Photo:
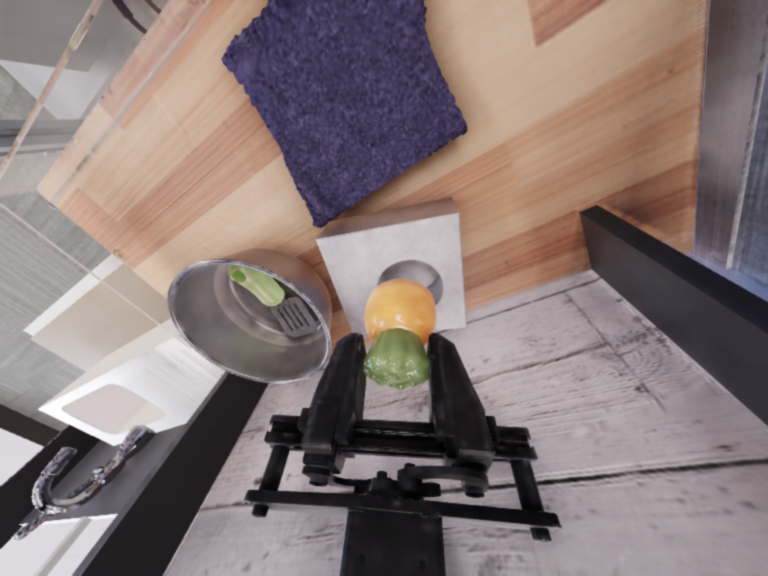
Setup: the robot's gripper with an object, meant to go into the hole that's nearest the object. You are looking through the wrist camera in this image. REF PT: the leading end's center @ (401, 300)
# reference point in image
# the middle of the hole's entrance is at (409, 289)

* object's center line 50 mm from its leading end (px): (396, 383)
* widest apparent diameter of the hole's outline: 66 px
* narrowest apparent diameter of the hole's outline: 55 px
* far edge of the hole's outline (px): (408, 315)
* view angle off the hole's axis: 34 degrees
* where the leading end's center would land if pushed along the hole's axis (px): (402, 281)
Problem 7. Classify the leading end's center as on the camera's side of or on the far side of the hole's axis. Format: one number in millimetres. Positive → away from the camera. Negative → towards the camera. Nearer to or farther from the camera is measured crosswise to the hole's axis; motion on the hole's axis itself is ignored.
-6.1
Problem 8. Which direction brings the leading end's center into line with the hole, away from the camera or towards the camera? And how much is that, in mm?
away, 6.1 mm
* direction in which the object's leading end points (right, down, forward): [0.09, -0.69, 0.72]
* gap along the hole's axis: 20.4 mm
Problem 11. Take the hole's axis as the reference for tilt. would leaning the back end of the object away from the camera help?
no
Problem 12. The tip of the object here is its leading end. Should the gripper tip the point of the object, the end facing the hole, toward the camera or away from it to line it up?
Away from it
